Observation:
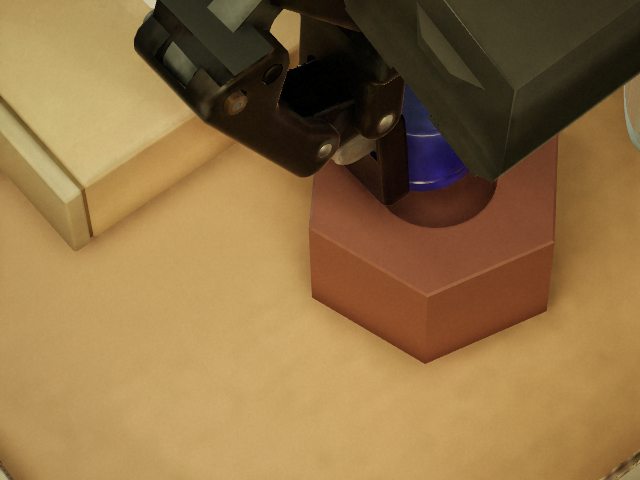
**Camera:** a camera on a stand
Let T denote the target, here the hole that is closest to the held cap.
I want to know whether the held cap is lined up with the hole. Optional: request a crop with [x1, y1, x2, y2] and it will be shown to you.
[330, 10, 590, 270]
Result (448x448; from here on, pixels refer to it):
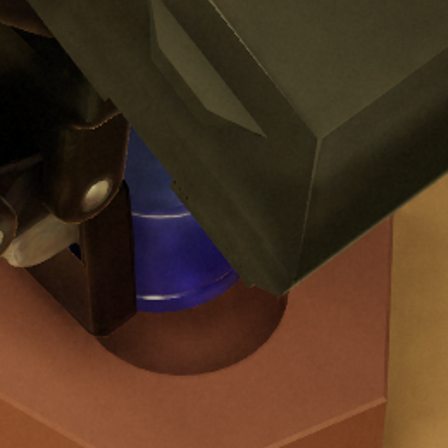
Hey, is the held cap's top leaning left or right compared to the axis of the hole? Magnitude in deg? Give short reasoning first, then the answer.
Leading end at (161, 236)
10 mm back along its center line: (157, 193)
If it were straight, that would be at (162, 198)
The difference has a component of 5.1 px left
At about 6.89 px/mm, that's 5.1 / 6.89 = 0.7 mm
Its top leans asin(0.7 / 10) = 4° that way, so its leading end points right
So: Left, 4°
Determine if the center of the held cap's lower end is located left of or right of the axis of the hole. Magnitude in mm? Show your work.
Leading end at (161, 236), hole at (181, 283)
Gap along the axis ≈ 5.1 mm
Pushed straight in, it lands at (160, 254)
Its miss has a component of 21.3 px left
Scale that way ≈ 6.77 px/mm
Offset = 21.3 / 6.77 = 3.1 mm
So: Left, 3.1 mm
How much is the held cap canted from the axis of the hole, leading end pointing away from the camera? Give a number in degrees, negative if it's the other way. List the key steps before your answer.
If it were straight, the held cap would be seen about 33° from end-on
It's seen about 38° from end-on
Its top leans 38 - 33 = 5° away from the camera, so its leading end points towards the camera
So: -5
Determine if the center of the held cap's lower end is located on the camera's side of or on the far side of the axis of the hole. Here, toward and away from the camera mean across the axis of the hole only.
Far side
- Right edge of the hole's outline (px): (289, 286)
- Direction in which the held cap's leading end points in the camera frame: [0.09, 0.58, 0.81]
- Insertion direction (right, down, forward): [0.02, 0.51, 0.86]
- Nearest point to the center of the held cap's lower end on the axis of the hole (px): (182, 264)
